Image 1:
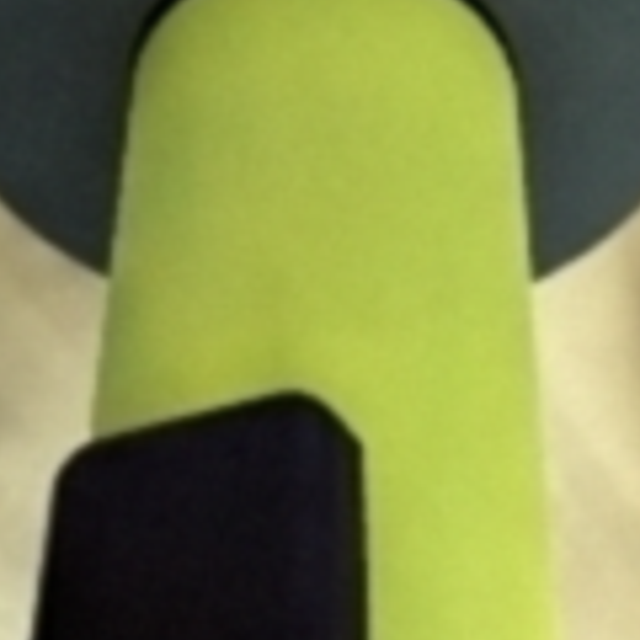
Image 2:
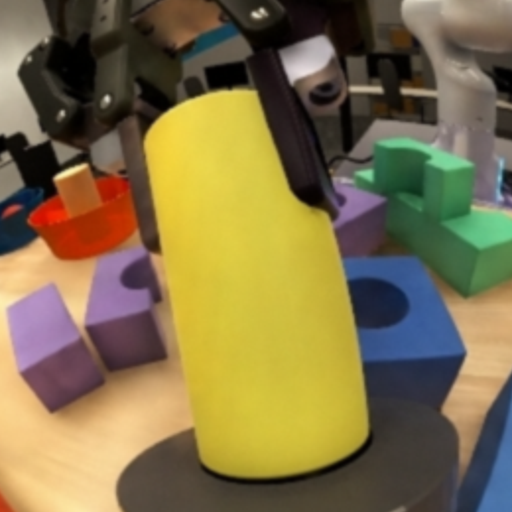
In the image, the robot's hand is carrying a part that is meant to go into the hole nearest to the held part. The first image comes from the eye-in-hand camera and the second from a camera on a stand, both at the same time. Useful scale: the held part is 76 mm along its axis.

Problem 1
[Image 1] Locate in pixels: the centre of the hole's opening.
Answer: [323, 105]
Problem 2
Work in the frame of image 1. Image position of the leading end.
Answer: [325, 107]
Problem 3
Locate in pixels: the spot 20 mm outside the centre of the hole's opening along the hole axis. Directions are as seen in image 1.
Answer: [322, 261]
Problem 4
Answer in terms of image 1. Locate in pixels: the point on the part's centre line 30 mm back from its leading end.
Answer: [323, 356]
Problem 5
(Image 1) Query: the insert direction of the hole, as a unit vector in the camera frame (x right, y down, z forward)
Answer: [-0.02, -0.82, 0.57]
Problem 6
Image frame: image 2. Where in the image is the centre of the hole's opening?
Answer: [284, 444]
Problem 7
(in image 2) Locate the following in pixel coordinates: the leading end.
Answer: [283, 443]
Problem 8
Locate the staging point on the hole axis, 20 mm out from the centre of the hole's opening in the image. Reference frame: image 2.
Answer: [271, 359]
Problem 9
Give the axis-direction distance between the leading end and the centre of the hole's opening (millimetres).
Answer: 0.3 mm
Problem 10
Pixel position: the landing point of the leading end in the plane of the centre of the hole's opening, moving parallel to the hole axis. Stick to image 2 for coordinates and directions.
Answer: [284, 445]
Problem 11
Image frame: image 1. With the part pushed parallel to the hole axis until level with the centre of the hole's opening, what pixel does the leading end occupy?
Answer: [325, 105]
